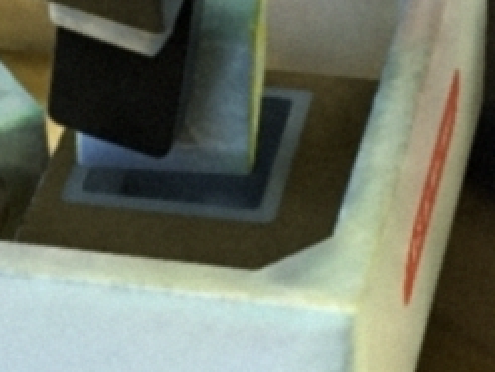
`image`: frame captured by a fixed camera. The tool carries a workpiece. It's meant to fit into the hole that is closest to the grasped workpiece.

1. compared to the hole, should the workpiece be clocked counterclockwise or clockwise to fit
clockwise
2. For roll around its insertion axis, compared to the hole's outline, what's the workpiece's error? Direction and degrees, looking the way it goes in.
Counterclockwise 7°
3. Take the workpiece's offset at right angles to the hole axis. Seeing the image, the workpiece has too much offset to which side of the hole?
The left
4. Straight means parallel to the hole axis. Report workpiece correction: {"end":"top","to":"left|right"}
{"end":"top","to":"left"}
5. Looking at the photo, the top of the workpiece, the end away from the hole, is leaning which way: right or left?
right
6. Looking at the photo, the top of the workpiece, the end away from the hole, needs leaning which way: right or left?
left
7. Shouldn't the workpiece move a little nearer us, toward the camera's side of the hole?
Yes
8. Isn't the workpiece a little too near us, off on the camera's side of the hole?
No
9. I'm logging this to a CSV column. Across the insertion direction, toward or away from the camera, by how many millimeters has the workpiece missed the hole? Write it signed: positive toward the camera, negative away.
-4.4
